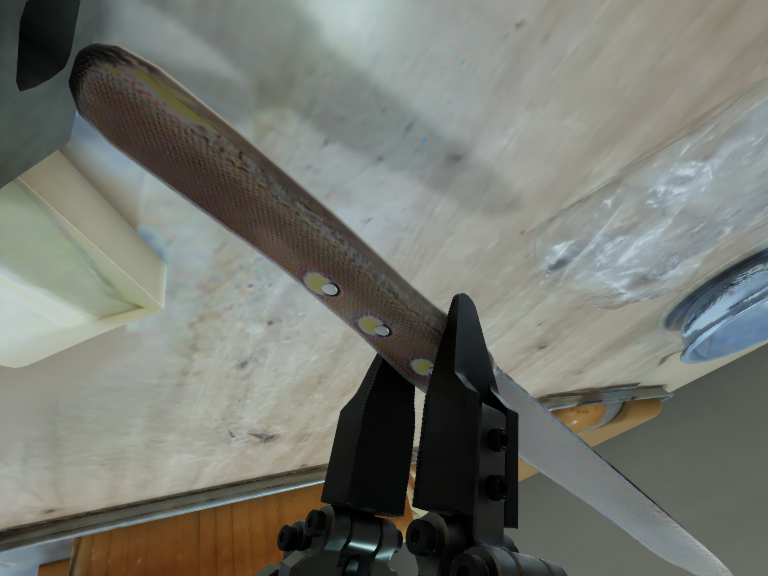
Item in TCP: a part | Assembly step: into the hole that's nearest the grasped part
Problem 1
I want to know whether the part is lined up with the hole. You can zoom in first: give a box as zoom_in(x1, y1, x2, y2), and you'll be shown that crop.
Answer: zoom_in(0, 0, 380, 380)
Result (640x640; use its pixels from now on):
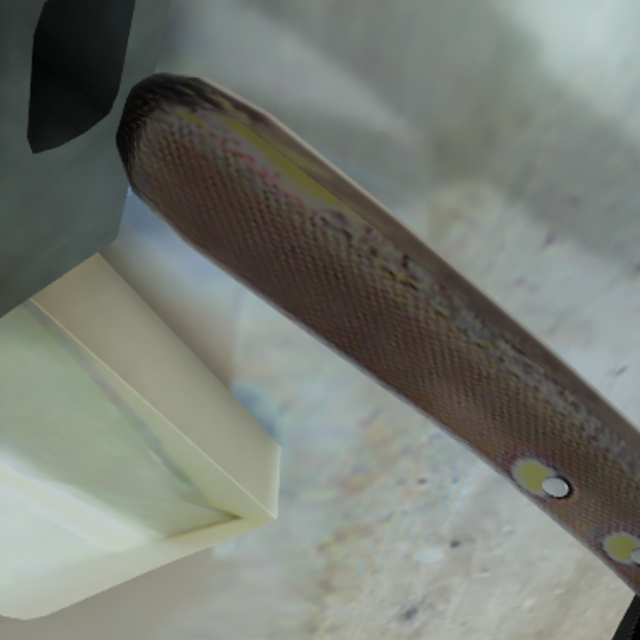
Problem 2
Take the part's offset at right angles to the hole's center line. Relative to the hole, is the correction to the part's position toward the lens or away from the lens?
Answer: Toward the lens
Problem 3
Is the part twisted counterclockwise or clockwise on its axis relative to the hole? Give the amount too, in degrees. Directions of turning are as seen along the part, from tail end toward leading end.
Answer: Clockwise, 6°
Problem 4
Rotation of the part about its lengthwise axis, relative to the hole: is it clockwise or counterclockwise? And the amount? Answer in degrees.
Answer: Clockwise, 6°
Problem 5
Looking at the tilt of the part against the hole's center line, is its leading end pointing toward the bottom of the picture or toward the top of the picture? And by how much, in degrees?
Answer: Down, 1°
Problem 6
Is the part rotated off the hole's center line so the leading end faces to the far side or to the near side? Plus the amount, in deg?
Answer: 0°
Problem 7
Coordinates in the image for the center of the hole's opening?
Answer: (81, 66)
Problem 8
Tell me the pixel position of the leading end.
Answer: (139, 110)
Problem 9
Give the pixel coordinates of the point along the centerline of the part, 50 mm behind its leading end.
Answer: (464, 372)
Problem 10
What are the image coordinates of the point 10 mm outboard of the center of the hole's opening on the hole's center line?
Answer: (162, 133)
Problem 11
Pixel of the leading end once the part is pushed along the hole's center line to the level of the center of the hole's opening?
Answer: (96, 74)
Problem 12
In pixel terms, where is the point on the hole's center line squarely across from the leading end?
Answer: (126, 103)
